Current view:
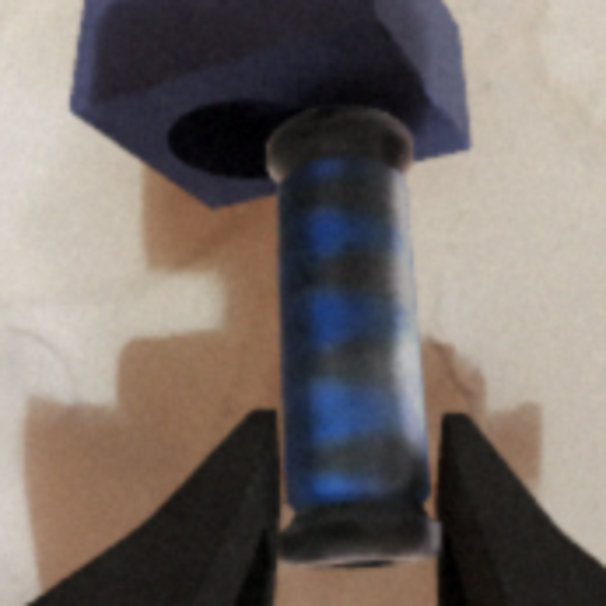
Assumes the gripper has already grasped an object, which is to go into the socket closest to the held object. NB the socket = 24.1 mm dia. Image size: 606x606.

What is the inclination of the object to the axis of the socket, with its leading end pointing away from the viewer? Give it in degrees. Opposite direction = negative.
1
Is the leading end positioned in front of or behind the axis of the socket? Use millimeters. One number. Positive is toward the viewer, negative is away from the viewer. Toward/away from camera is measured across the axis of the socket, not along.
5.4
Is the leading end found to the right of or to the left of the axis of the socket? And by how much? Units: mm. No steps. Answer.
Right, 13.1 mm
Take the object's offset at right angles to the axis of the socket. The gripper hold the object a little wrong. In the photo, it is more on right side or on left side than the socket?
Right side
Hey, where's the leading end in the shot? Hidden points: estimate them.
[339, 140]
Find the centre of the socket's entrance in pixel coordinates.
[248, 142]
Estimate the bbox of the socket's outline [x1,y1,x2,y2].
[166, 99, 330, 178]
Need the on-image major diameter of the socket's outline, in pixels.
164 px
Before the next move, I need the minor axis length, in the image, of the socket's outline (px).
79 px
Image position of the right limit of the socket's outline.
[330, 141]
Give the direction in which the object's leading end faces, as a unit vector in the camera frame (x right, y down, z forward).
[-0.07, -0.93, 0.35]
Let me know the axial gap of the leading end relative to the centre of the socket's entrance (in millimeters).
2.8 mm
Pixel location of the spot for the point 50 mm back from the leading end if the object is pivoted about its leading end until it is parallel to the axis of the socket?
[352, 498]
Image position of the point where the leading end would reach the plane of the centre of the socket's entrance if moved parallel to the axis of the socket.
[339, 123]
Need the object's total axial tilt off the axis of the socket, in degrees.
1 deg
